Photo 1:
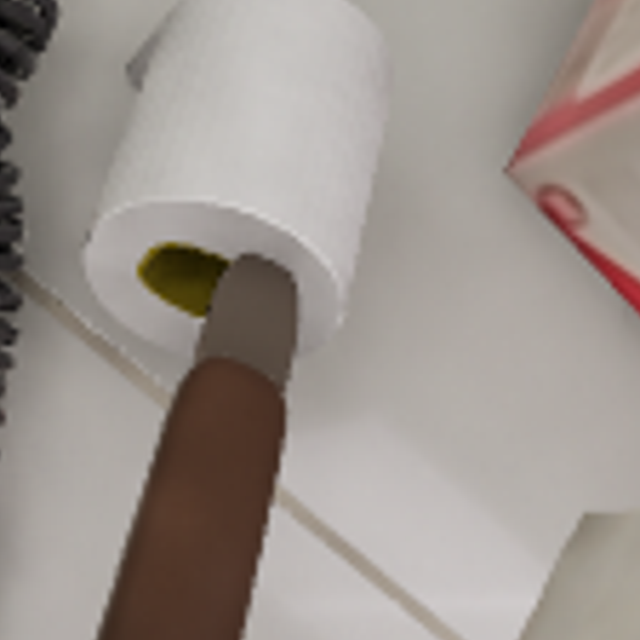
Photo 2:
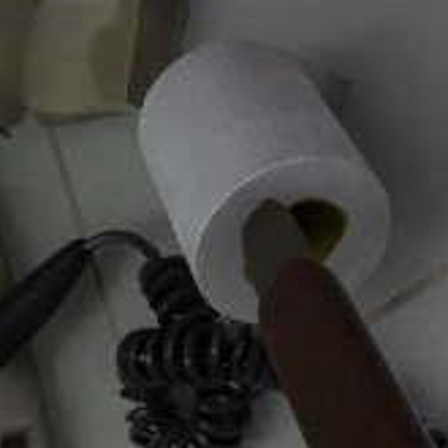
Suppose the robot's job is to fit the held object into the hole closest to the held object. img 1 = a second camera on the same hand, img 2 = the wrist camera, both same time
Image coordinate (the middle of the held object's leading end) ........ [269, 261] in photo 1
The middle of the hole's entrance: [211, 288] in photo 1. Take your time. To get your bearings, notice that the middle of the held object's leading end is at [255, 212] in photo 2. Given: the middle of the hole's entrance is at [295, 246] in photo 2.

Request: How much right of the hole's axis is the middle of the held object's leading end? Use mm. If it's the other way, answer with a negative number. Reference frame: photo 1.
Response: 7.8
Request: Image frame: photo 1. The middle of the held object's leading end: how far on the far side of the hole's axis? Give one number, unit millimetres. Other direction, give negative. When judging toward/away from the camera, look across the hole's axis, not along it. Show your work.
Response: Photo 1: leading end at [269, 261], hole at [211, 288]
Photo 2: leading end at [255, 212], hole at [295, 246]
Let g be the gap along the axis, d the offset away from photo 1's camera, and s the offset to the right in photo 1
s ≈ 7.8 mm
In photo 1 it looks -6.6 mm out along the axis: 0.81 g + 0.58 d - 0.01 s = -6.6
In photo 2 it looks -3.8 mm across the axis (right is positive): 0.72 d + 0.69 s = -3.8
Solving: g = 1.1 mm, d = -12.8 mm
Answer: -12.8
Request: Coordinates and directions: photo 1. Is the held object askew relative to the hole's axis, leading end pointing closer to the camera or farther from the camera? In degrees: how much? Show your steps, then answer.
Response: Leading end at [269, 261]
50 mm back along its center line: [195, 540]
If it were straight, that would be at [195, 545]
The difference has a component of 4.2 px closer to the camera
At about 3.22 px/mm, that's 4.2 / 3.22 = 1.3 mm
Its rear end leans asin(1.3 / 50) = 1° that way, so its leading end points farther from the camera
Answer: 1° farther
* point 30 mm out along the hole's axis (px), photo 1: [166, 444]
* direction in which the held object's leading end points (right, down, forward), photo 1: [0.22, -0.82, 0.52]
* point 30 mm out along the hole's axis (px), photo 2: [347, 341]
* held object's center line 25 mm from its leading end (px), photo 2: [293, 291]
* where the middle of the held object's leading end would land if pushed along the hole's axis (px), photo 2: [253, 209]
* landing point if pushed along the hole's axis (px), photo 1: [271, 255]
